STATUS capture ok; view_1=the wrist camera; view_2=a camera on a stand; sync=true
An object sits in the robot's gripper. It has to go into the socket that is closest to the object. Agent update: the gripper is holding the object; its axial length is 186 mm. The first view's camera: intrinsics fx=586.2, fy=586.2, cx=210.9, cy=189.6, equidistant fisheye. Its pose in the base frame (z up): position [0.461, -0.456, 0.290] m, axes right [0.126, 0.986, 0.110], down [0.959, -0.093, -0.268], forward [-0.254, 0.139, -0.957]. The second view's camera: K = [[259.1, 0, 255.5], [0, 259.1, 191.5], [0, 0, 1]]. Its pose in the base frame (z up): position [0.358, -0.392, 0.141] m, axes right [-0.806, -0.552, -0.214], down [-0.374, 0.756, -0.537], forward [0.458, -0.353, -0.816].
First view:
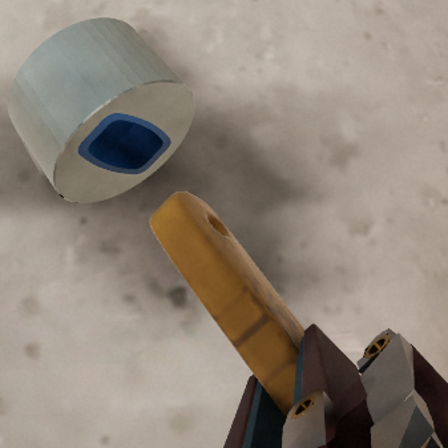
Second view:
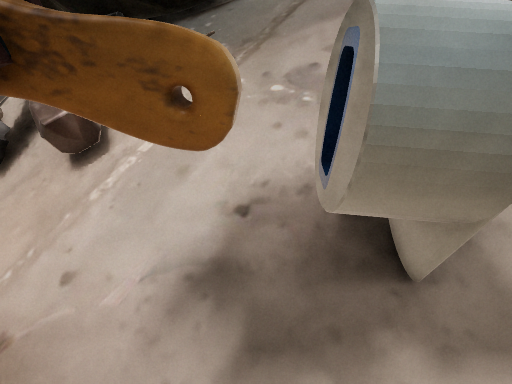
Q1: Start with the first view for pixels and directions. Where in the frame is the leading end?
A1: [175, 207]
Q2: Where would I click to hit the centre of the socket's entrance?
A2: [127, 146]
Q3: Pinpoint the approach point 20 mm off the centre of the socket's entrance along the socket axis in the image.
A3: [157, 183]
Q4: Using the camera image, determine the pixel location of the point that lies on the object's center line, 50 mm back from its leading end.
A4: [254, 315]
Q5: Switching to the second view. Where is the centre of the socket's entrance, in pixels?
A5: [334, 115]
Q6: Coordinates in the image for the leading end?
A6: [237, 107]
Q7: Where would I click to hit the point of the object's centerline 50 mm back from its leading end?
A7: [84, 67]
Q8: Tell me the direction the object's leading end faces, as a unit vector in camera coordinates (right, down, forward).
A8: [0.97, 0.23, 0.06]
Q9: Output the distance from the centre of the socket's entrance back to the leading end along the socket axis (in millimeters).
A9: 32 mm
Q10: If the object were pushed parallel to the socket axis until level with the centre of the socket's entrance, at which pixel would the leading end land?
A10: [334, 114]
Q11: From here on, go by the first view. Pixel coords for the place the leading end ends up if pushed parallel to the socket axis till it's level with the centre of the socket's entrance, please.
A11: [127, 146]
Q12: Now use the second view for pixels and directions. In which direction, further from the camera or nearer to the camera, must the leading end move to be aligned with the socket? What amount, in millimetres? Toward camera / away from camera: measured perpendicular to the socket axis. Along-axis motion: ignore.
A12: 0 mm
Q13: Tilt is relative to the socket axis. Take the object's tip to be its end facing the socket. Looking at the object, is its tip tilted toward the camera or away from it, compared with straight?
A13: away
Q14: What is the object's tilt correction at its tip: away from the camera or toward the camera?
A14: The tip needs 3.1° toward the camera.
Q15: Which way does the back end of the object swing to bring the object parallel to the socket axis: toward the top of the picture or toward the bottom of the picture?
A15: Down
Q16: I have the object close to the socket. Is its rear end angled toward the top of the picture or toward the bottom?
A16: Top
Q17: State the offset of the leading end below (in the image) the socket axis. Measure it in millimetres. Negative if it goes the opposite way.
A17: 0
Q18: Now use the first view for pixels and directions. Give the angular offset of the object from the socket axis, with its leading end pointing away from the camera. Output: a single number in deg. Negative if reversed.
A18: +10.3
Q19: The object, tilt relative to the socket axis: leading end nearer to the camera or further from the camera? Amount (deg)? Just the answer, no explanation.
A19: Further, 10.3°
